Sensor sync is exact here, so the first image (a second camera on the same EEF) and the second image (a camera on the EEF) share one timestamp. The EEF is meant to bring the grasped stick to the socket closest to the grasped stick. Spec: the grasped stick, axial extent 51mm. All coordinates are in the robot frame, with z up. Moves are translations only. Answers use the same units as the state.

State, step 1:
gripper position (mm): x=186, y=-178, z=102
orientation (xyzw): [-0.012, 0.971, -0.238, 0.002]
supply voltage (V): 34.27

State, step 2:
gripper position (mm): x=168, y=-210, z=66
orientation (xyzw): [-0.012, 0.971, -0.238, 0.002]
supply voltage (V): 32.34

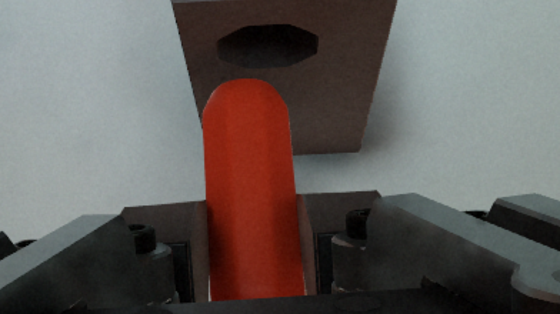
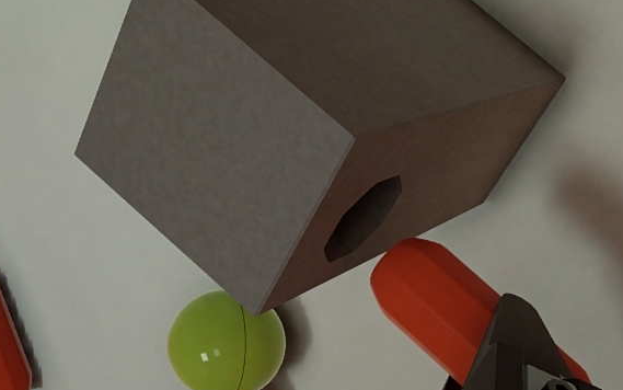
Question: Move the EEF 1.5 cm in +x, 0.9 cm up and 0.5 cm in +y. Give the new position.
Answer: x=183, y=-205, z=75

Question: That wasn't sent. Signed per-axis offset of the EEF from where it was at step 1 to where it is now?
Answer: x=-18, y=-32, z=-36
